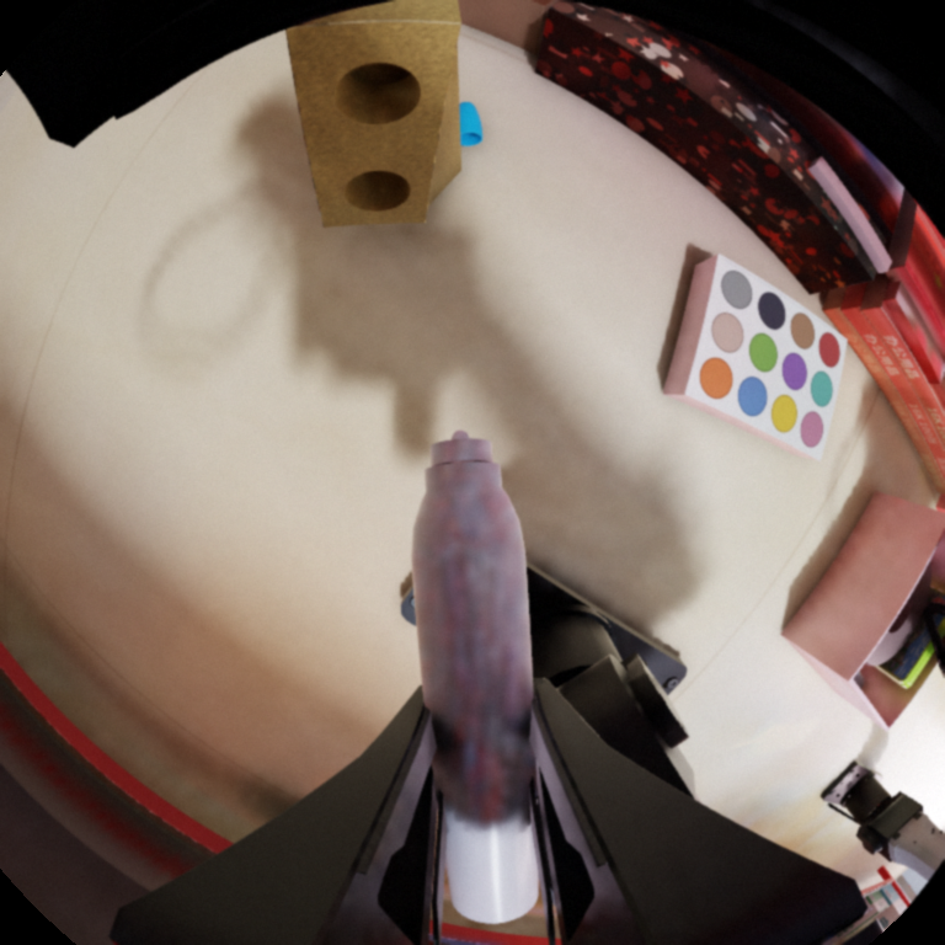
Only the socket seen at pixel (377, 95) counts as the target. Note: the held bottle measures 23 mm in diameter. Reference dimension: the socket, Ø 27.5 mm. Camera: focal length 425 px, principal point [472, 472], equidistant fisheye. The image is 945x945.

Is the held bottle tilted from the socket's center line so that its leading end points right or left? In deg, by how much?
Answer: 1° right
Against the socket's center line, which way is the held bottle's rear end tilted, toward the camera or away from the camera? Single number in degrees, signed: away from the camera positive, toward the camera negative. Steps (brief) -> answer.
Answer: If it were straight, the held bottle would be seen about 82° from end-on
It's seen about 77° from end-on
Its rear end leans 82 - 77 = 5° toward the camera, so its leading end points away from the camera
Answer: -5
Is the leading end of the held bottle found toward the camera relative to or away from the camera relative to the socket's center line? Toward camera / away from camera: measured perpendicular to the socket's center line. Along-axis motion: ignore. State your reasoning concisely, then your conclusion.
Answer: Leading end at [459, 430], socket at [377, 95]
Gap along the axis ≈ 111.7 mm
Pushed straight in, it lands at [436, 84]
Its miss has a component of 9.1 px toward the camera
Scale that way ≈ 2.27 px/mm
Offset = 9.1 / 2.27 = 4.0 mm
Answer: toward
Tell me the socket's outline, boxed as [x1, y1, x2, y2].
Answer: [334, 62, 420, 124]
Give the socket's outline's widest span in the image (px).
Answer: 86
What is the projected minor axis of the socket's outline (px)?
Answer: 61
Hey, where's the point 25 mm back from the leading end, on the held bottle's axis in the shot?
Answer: [468, 551]
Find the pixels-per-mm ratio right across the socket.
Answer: 3.2
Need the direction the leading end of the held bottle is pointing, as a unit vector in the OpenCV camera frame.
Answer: [-0.07, -0.99, 0.13]
